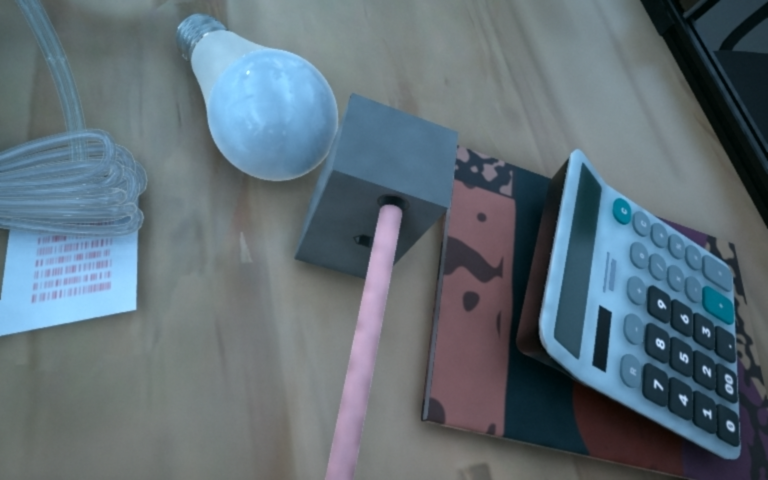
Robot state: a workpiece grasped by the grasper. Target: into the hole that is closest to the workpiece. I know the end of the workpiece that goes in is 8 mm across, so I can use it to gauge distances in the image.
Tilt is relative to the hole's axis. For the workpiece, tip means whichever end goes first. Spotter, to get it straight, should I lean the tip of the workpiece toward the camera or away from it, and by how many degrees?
Away from the camera, 11°
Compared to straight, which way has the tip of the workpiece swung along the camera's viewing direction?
Toward the camera
